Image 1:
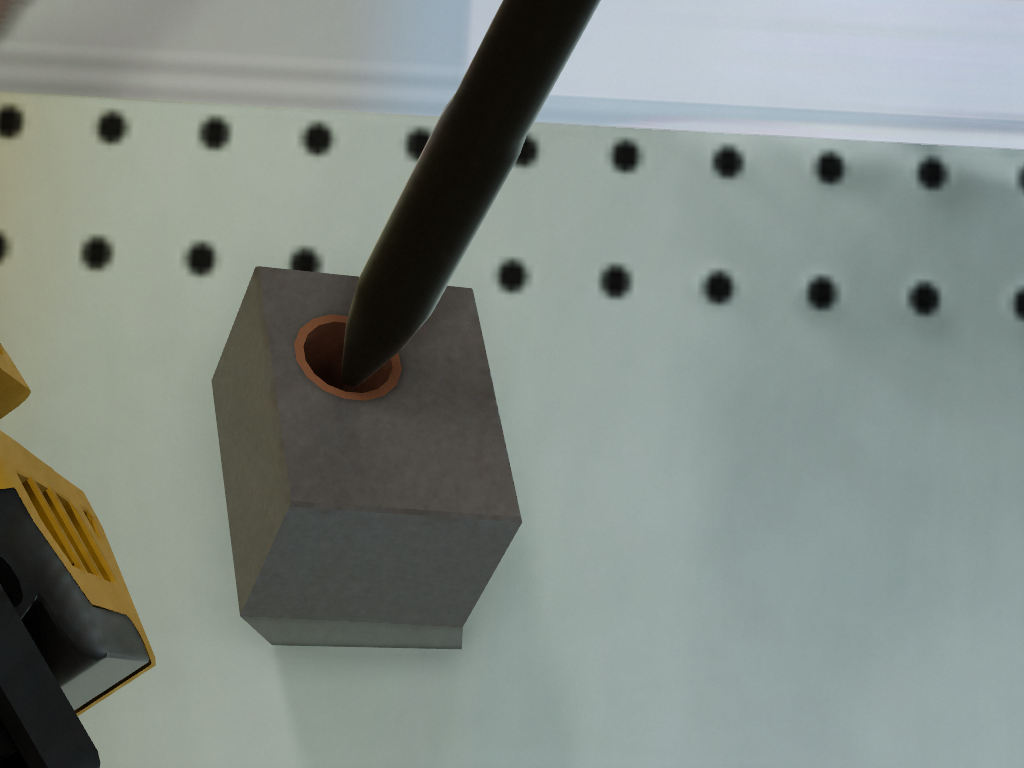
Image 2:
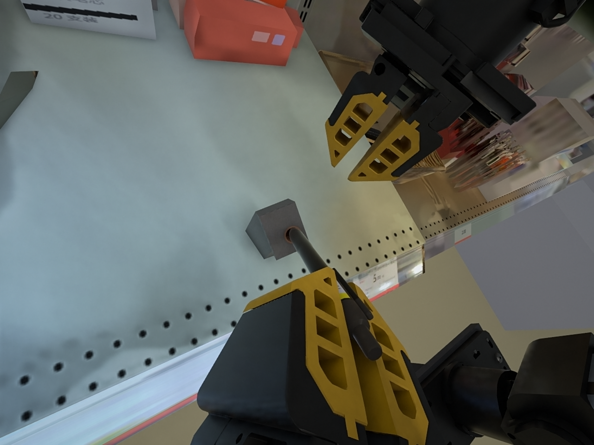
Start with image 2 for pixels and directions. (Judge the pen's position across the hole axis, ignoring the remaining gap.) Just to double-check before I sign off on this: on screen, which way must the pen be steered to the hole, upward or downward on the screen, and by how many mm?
Downward, 5 mm
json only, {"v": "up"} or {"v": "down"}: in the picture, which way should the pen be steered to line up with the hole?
{"v": "down"}
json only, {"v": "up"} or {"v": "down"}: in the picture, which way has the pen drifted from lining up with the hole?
{"v": "up"}
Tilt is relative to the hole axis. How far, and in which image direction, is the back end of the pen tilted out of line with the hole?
3° to the left
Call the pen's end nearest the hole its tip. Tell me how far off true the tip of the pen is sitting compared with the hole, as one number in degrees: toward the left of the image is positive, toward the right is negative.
-3°
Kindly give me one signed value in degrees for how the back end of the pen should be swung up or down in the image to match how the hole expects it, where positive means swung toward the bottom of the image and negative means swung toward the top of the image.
-3°
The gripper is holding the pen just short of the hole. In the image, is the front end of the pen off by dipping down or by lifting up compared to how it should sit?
up
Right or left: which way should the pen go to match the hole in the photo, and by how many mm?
Right, 1 mm
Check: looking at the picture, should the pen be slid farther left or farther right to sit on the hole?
Farther right
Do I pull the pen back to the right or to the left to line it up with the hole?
right
